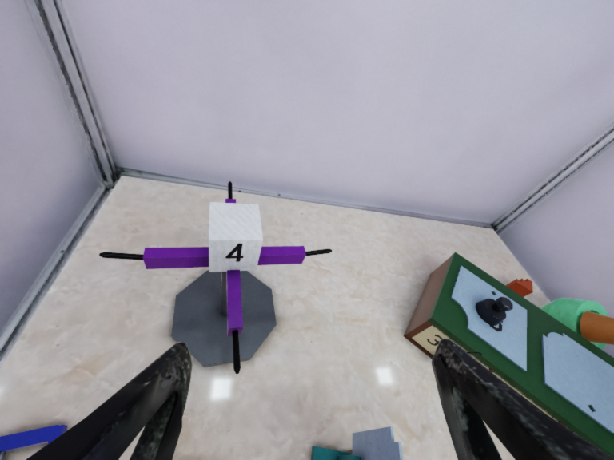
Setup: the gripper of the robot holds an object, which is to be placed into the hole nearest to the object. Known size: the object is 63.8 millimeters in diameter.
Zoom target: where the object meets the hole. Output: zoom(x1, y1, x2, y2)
zoom(514, 280, 614, 380)
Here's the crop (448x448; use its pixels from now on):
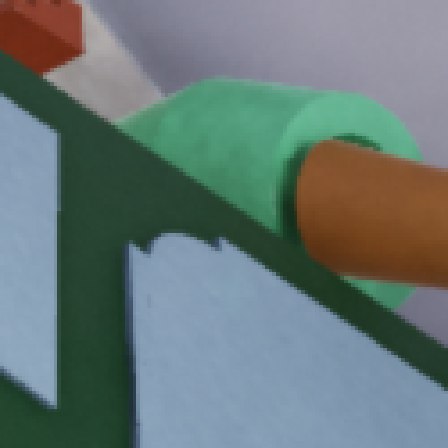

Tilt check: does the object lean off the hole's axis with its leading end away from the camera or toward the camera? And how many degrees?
toward, 8°

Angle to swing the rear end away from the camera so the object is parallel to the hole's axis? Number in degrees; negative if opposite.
-8

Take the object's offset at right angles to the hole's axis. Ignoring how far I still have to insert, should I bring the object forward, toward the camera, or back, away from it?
I should bring it back.

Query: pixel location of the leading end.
(334, 206)

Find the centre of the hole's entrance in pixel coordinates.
(356, 205)

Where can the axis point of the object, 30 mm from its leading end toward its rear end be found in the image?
(425, 224)

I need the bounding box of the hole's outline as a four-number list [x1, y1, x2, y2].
[303, 134, 407, 276]

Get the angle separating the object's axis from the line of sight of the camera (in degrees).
68°

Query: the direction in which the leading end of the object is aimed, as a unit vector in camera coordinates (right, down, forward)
[-0.34, 0.09, 0.94]

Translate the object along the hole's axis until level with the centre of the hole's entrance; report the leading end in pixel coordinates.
(321, 204)
